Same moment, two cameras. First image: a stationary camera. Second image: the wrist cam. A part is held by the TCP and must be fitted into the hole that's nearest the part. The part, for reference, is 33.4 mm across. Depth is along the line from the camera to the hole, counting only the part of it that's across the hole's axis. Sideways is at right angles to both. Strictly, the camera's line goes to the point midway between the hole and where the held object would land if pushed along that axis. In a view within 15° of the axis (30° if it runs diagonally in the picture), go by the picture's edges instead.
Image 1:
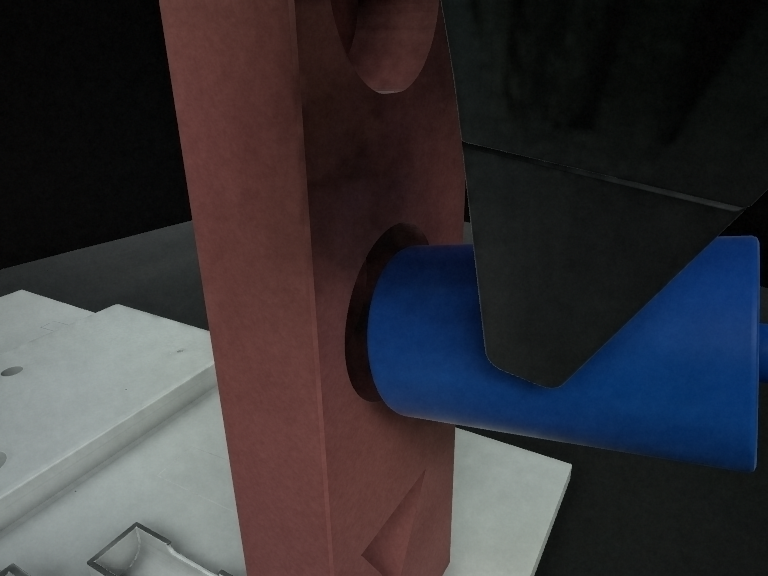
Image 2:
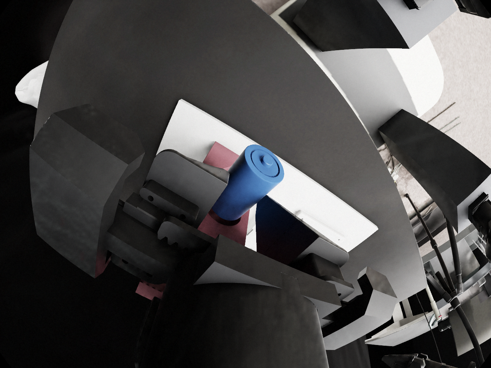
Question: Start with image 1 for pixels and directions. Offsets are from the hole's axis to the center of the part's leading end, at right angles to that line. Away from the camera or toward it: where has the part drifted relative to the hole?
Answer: Away from it

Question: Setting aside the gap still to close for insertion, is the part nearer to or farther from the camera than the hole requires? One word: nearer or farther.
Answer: farther

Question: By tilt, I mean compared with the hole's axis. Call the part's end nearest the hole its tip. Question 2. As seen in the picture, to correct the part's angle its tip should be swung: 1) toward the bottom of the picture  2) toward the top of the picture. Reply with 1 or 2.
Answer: 2

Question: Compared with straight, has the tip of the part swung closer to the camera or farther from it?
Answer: farther

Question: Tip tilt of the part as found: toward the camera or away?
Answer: As found, the tip is tilted 6° away from the camera.

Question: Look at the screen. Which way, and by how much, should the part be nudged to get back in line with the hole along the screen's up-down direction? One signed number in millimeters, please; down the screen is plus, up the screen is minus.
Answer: -2.5 mm
